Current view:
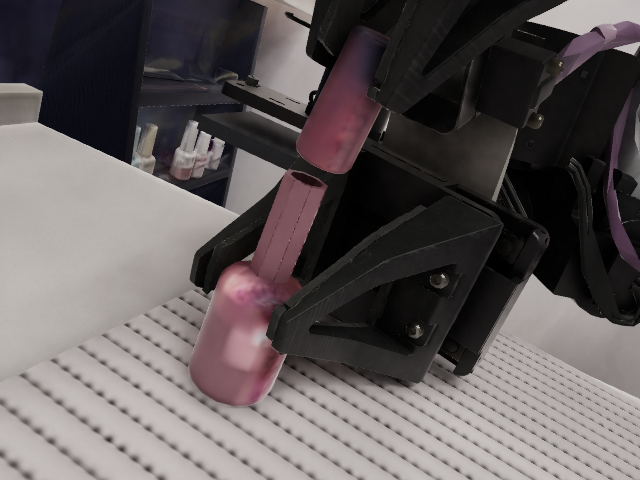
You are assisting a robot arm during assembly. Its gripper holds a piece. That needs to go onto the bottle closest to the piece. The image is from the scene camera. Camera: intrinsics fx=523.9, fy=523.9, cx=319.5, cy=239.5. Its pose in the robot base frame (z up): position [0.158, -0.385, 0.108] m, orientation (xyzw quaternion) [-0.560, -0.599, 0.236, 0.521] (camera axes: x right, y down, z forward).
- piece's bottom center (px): (322, 158)
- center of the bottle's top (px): (306, 179)
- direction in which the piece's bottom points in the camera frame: [-0.42, 0.77, 0.49]
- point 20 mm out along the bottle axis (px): (334, 107)
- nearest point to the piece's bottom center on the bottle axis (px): (315, 157)
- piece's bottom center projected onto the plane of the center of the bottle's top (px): (313, 179)
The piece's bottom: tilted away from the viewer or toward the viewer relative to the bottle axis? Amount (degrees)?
away, 10°
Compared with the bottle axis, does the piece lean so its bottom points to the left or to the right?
left
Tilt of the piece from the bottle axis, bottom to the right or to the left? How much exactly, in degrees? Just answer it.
left, 5°
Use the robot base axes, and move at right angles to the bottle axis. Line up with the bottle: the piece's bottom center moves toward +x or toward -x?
+x
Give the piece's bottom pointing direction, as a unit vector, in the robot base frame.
[-0.18, -0.03, -0.98]
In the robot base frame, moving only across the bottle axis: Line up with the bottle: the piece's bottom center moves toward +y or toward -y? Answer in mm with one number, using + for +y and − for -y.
-2.2
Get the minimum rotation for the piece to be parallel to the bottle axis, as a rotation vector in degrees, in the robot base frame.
[2, -11, 0]
